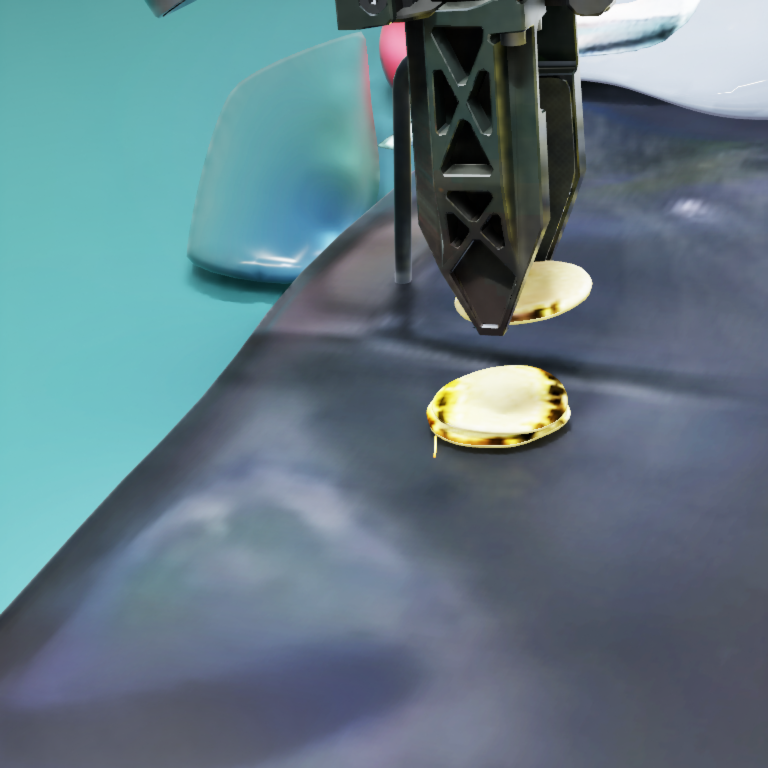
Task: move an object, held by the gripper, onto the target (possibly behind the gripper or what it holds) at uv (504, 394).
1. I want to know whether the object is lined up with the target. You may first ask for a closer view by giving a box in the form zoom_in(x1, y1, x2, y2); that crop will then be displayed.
zoom_in(420, 200, 760, 540)
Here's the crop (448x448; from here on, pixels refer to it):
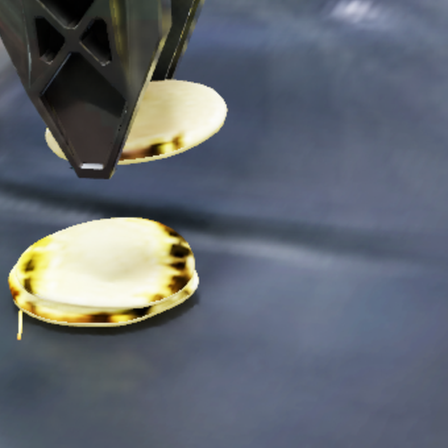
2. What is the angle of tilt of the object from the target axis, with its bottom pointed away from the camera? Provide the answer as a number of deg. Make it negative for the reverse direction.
-1
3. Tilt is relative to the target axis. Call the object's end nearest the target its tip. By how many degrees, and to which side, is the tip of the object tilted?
7° to the right
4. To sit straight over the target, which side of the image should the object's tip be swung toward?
Left
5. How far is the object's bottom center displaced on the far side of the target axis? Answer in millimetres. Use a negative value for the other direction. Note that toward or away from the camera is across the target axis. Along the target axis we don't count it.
-1
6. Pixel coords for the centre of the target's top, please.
(110, 256)
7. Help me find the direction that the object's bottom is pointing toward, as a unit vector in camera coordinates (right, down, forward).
[0.19, 0.89, 0.41]
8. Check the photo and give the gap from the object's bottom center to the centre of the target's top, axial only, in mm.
25 mm
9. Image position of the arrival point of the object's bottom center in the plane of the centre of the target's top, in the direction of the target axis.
(143, 257)
